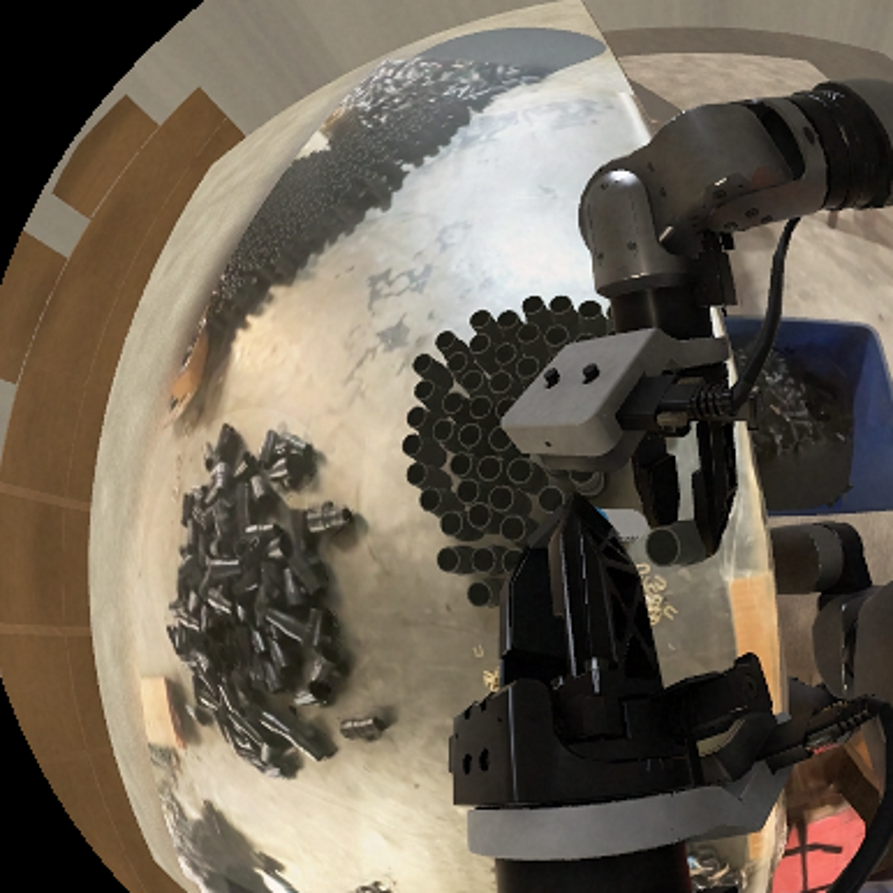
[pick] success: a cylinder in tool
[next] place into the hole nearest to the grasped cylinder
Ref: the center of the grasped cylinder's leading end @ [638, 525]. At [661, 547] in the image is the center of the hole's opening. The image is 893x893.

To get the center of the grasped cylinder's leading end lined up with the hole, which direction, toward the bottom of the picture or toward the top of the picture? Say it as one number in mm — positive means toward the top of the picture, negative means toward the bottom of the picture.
-12.3

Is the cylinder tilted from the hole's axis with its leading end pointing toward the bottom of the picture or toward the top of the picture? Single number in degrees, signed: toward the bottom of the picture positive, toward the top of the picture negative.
3

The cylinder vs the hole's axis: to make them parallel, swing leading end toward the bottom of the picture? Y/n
No
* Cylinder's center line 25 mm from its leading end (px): [603, 526]
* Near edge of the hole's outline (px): [677, 544]
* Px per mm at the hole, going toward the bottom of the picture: 2.0
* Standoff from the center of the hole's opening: 18.7 mm
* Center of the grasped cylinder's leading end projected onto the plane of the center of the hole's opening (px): [659, 523]
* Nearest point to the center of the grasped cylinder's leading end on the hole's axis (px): [640, 551]
